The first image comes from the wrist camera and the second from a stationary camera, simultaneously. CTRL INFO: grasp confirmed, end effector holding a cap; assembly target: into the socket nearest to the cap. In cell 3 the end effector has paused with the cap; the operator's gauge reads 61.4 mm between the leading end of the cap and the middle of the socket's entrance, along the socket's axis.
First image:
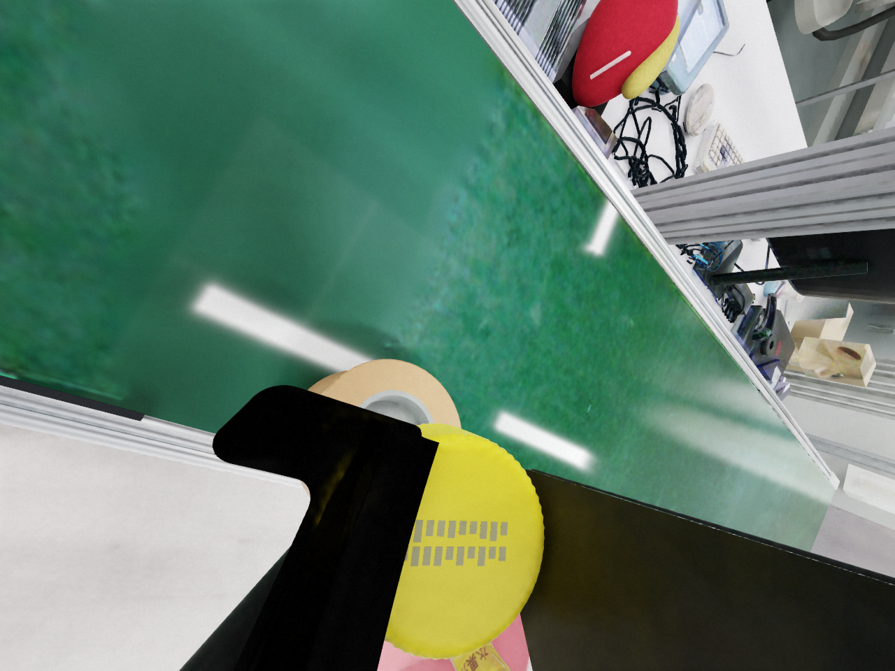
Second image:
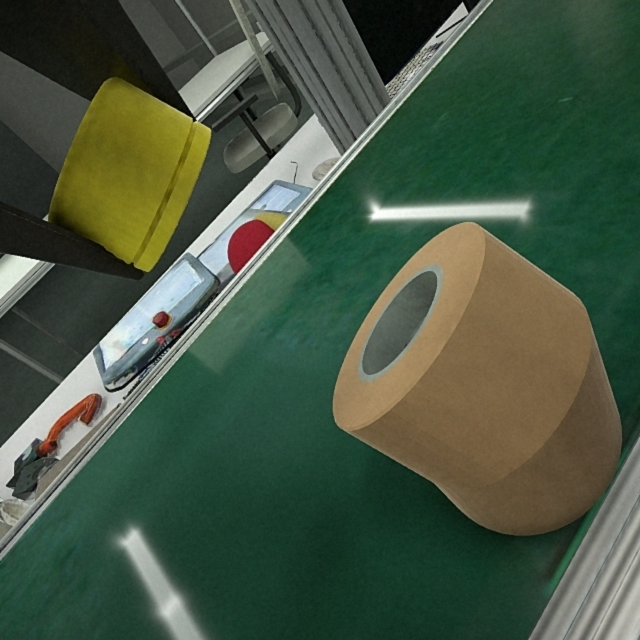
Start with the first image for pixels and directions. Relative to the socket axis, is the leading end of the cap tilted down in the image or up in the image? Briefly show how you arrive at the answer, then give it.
Leading end at (430, 501)
10 mm back along its center line: (441, 519)
If it were straight, that would be at (455, 505)
The difference has a component of 11.7 px down in the image
At about 6.28 px/mm, that's 11.7 / 6.28 = 1.9 mm
Its tail end leans asin(1.9 / 10) = 11° that way, so its leading end points up in the image
=> Up

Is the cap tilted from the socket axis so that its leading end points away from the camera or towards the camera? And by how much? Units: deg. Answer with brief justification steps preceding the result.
Leading end at (430, 501)
10 mm back along its center line: (441, 519)
If it were straight, that would be at (455, 505)
The difference has a component of 13.0 px towards the camera
At about 4.84 px/mm, that's 13.0 / 4.84 = 2.7 mm
Its tail end leans asin(2.7 / 10) = 16° that way, so its leading end points away from the camera
=> 16° away

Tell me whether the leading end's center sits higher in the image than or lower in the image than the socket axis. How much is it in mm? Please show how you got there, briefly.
Leading end at (430, 501), socket at (394, 436)
Gap along the axis ≈ 61.4 mm
Pushed straight in, it lands at (351, 489)
Its miss has a component of 48.6 px down in the image
Scale that way ≈ 2.79 px/mm
Offset = 48.6 / 2.79 = 17.4 mm
=> 17.4 mm lower

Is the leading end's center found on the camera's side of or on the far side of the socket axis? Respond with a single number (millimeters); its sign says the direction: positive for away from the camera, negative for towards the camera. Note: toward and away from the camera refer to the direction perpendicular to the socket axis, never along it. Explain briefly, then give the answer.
The first image: leading end at (430, 501), socket at (394, 436)
The second image: leading end at (177, 201), socket at (397, 322)
Let g be the gap along the axis, d the offset away from the first image's camera, and s the offset downward in the first image
s ≈ 17.4 mm
In the first image it looks 4.8 mm out along the axis: 0.37 g + 0.91 d - 0.16 s = 4.8
In the second image it looks 51.0 mm out along the axis: 0.95 g + 0.18 d - 0.25 s = 51.0
Solving: g = 61.4 mm, d = -16.6 mm
=> -16.6
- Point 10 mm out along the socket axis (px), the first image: (404, 434)
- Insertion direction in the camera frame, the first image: [-0.50, 0.34, 0.79]
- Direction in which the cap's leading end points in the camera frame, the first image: [-0.26, 0.18, 0.95]
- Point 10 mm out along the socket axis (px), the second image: (368, 303)
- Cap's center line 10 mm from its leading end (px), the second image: (129, 177)
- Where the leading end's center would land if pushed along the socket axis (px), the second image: (415, 353)

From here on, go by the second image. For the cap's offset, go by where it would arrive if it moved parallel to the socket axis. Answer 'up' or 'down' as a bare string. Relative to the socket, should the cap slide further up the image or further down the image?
up

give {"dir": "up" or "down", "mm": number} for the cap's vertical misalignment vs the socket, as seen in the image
{"dir": "down", "mm": 4.1}
